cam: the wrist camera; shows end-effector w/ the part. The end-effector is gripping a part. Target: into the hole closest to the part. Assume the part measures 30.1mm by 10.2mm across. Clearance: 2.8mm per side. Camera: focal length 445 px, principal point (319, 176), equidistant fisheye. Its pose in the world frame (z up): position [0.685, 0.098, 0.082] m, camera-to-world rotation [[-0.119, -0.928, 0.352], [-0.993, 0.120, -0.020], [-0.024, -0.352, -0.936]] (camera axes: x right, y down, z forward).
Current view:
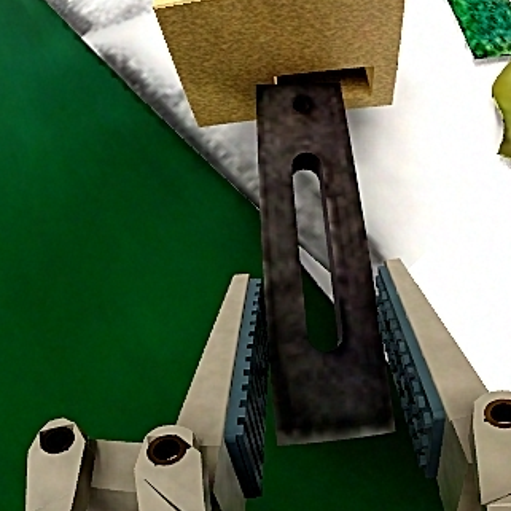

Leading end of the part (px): (297, 92)
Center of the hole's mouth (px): (325, 86)
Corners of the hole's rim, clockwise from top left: (273, 76), (374, 66), (372, 95), (278, 106)
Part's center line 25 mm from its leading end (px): (303, 149)
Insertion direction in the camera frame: [-0.11, -0.84, 0.53]
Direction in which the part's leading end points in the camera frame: [-0.10, -0.86, 0.50]
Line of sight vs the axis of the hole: 47 deg
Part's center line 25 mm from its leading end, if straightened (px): (303, 148)
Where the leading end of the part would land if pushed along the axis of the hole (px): (297, 89)
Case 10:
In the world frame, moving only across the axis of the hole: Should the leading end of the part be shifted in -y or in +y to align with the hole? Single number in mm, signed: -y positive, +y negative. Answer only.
10.2
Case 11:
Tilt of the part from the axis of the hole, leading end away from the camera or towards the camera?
Towards
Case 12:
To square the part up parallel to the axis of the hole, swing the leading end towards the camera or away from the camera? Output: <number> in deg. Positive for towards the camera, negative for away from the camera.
-2
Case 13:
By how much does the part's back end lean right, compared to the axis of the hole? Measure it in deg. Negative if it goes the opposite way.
-1
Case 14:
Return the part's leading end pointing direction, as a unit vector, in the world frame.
[0.99, -0.01, -0.17]
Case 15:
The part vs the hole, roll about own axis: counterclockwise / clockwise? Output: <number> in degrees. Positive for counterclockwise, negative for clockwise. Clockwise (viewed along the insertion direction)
-7
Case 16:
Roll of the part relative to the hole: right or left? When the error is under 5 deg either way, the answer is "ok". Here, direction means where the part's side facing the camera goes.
Right
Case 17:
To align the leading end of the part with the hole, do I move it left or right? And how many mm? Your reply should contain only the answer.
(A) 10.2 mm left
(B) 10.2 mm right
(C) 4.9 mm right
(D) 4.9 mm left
B
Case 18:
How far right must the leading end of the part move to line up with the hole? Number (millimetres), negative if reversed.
10.2
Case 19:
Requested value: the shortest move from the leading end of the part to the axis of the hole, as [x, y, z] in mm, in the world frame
[0.0, -10.2, 0.1]
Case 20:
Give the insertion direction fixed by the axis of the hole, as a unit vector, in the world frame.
[0.98, 0.00, -0.20]
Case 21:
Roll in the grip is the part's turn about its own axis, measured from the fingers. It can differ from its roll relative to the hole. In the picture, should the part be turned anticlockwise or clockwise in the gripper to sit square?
anticlockwise
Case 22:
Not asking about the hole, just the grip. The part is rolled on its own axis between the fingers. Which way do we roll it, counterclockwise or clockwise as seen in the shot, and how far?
Counterclockwise, 6°
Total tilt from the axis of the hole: 2 deg
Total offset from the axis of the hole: 10.2 mm
